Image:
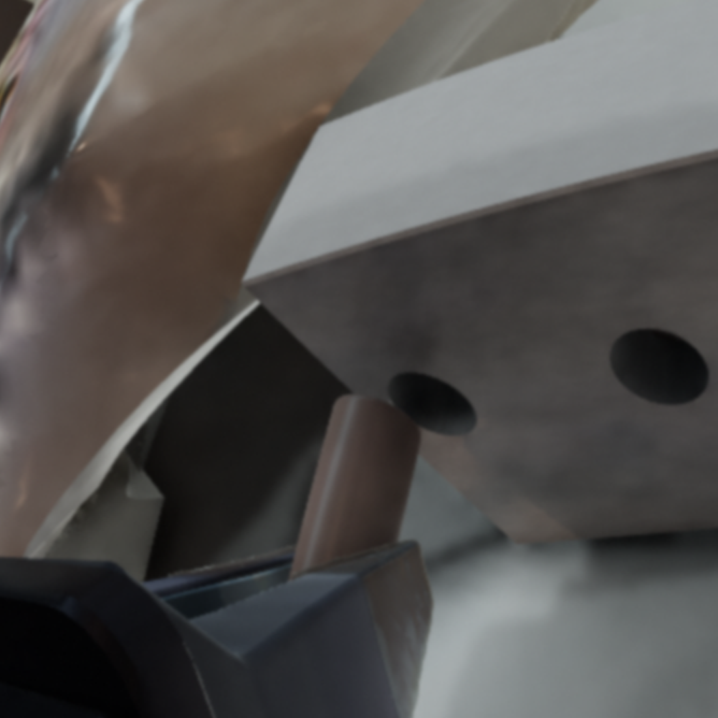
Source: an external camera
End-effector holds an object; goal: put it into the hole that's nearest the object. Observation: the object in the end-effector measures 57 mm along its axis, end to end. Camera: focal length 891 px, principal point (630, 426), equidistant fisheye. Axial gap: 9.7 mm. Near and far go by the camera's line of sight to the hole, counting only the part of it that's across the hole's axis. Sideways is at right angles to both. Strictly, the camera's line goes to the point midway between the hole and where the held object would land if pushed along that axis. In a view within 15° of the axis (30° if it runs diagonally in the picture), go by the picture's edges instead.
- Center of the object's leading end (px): (379, 419)
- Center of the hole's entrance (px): (432, 405)
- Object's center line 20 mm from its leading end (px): (349, 544)
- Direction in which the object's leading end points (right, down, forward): [0.09, -0.88, 0.47]
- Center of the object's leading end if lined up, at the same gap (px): (418, 456)
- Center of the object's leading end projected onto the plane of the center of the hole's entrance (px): (395, 367)

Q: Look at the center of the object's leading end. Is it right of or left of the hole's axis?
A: Left

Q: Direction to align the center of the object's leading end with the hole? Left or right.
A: Right

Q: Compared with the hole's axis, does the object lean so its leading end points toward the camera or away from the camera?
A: Toward

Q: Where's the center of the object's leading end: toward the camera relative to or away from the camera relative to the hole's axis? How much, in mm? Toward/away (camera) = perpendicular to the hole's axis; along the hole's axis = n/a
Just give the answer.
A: Toward, 8 mm

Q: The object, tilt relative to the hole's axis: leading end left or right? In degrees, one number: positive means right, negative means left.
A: -2
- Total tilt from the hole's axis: 4°
